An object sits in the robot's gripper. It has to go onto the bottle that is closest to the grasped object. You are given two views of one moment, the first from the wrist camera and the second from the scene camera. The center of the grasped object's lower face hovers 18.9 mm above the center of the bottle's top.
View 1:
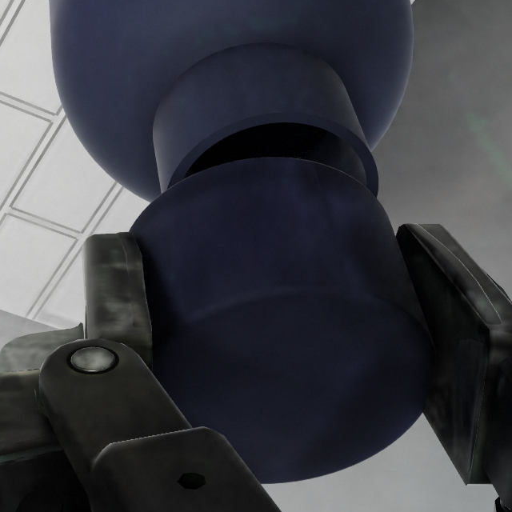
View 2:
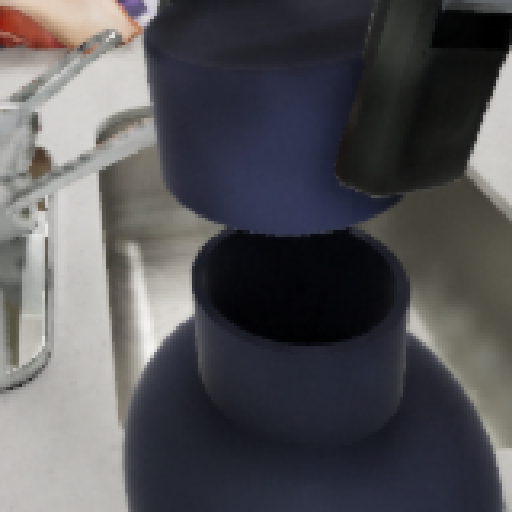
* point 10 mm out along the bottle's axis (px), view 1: (281, 238)
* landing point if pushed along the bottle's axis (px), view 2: (285, 248)
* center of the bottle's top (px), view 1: (270, 199)
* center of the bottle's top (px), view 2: (295, 275)
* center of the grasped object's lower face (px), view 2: (283, 162)
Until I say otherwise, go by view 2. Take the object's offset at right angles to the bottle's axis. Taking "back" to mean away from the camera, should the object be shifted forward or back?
forward
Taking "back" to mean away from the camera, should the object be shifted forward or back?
forward
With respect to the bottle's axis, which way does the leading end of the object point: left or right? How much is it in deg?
1 degree right
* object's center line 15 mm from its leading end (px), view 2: (278, 85)
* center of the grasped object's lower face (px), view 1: (253, 259)
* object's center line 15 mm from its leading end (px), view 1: (269, 331)
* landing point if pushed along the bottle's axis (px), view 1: (235, 183)
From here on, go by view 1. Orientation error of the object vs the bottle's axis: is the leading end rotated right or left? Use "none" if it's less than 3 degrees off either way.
none
